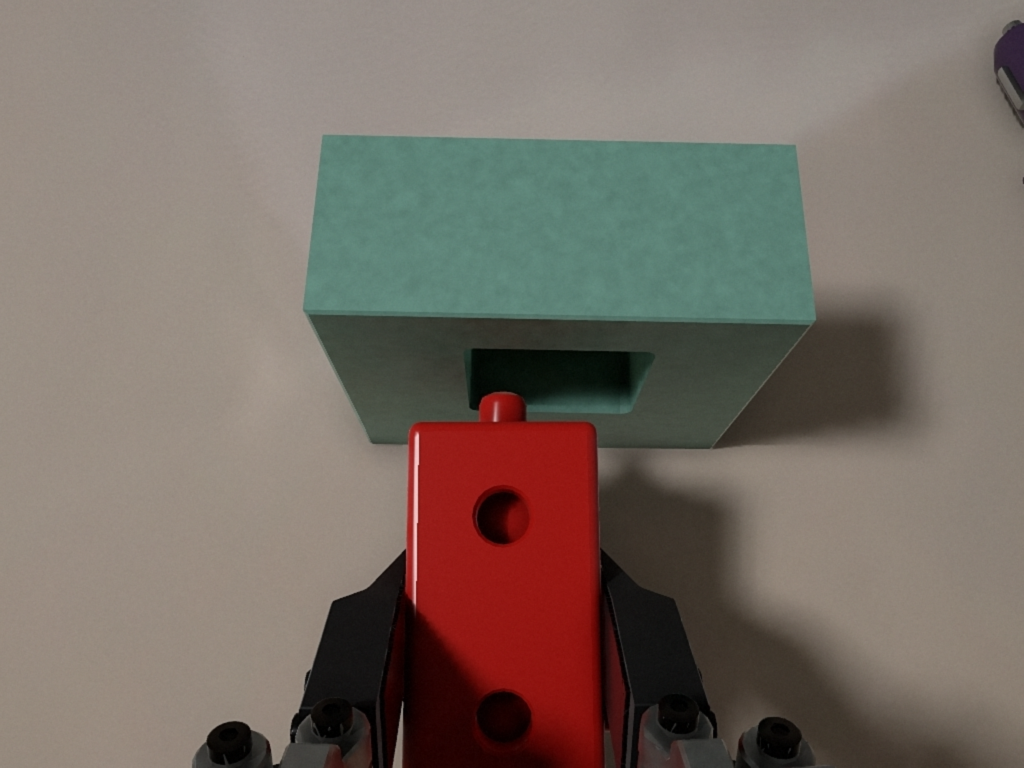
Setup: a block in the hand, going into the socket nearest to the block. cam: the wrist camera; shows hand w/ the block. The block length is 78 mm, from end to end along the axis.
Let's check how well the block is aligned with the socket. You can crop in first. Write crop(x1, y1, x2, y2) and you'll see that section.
crop(220, 178, 810, 768)
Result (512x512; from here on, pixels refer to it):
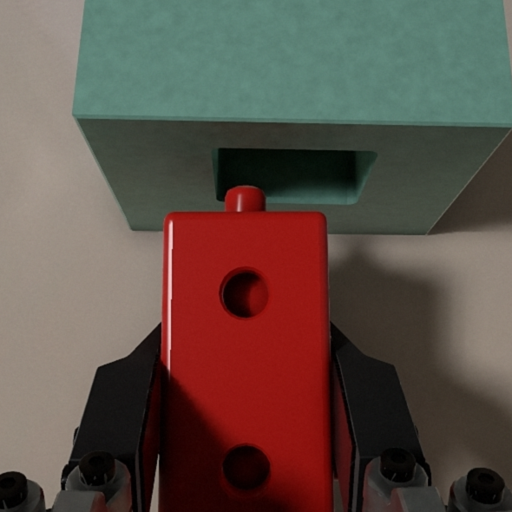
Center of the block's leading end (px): (245, 187)
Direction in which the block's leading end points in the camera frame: [0.00, -0.98, 0.20]
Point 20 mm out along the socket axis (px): (290, 259)
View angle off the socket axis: 69 degrees
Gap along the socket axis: 3.6 mm
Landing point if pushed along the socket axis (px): (245, 173)
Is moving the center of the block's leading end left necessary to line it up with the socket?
No
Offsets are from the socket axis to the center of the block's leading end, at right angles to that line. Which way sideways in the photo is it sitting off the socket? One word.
left
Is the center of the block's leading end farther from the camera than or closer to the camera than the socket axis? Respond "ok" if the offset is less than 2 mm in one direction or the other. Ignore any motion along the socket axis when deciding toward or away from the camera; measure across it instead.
Closer
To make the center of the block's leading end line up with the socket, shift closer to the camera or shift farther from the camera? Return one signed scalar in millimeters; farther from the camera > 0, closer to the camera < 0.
3.4
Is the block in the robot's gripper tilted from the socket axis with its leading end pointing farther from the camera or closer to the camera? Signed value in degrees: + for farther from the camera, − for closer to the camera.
-9
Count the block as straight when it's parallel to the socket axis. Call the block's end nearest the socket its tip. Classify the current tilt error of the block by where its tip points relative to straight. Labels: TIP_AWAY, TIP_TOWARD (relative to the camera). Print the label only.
TIP_TOWARD
